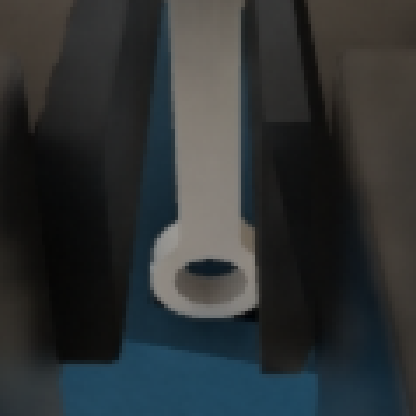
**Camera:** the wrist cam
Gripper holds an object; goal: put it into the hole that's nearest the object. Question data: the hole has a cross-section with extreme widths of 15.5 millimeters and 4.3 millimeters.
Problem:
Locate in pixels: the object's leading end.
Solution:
(211, 304)
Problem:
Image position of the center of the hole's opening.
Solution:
(206, 297)
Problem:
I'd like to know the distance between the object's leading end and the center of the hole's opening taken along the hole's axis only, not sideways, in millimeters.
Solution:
2.8
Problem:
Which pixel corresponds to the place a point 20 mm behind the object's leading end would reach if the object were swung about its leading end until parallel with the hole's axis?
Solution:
(211, 198)
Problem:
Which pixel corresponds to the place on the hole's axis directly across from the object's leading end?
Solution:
(206, 283)
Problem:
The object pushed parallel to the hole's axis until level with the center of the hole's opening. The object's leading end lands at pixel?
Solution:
(211, 317)
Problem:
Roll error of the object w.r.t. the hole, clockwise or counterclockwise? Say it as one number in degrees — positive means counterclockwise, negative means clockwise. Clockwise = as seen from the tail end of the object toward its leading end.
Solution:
9
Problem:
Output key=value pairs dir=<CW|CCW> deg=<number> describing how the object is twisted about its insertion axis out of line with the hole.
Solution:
dir=CCW deg=9
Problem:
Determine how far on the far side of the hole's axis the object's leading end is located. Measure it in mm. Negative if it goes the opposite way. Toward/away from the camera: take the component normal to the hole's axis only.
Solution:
-2.8
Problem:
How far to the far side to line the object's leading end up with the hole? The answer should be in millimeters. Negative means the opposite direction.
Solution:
2.8
